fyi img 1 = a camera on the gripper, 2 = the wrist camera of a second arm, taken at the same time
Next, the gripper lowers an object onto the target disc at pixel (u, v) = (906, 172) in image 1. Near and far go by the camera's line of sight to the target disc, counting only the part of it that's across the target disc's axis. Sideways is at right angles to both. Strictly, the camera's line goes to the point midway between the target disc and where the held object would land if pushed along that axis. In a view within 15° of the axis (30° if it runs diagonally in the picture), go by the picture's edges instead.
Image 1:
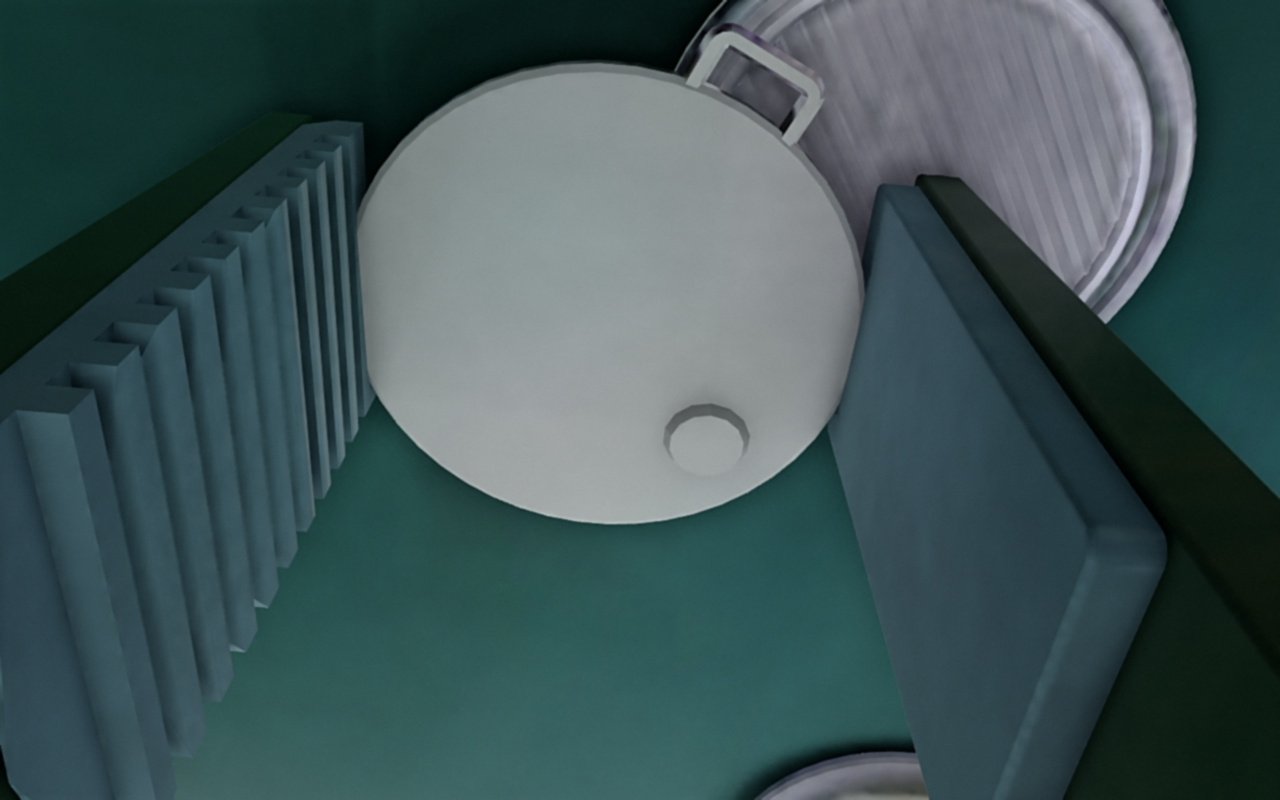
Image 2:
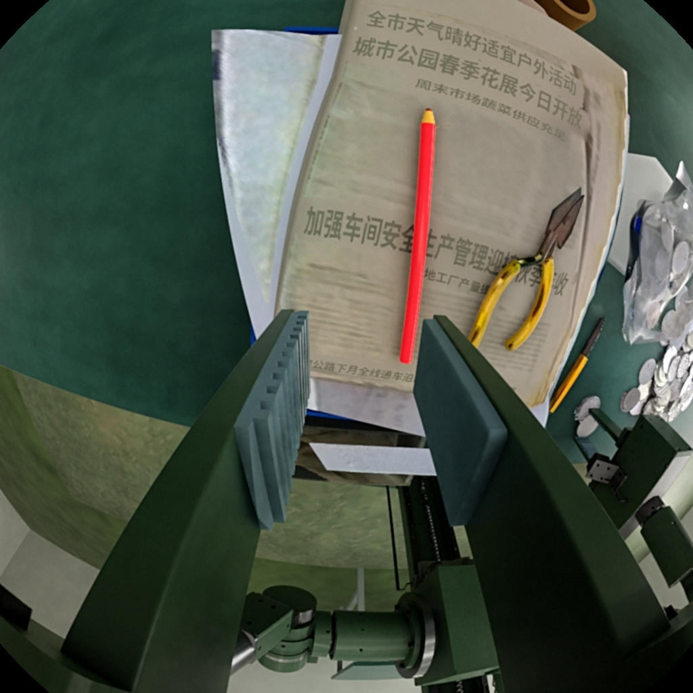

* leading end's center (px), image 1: (617,297)
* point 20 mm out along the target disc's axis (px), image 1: (967,294)
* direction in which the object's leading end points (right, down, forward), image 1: [0.05, -0.55, 0.83]
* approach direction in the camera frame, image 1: [0.04, -0.56, 0.83]
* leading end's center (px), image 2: (587,424)
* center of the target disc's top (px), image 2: (587,410)
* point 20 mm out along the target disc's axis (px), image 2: (595,419)
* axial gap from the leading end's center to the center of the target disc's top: 2 mm
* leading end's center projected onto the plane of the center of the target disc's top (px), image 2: (586,423)
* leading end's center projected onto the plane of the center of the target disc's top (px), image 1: (619,285)
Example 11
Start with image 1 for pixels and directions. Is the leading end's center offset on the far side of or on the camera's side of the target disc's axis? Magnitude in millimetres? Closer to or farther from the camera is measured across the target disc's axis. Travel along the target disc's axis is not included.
far side, 6 mm
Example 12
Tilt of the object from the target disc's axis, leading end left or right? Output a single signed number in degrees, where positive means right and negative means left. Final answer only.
0.7
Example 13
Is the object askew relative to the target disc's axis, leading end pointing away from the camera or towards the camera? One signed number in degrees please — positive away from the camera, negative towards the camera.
0.5
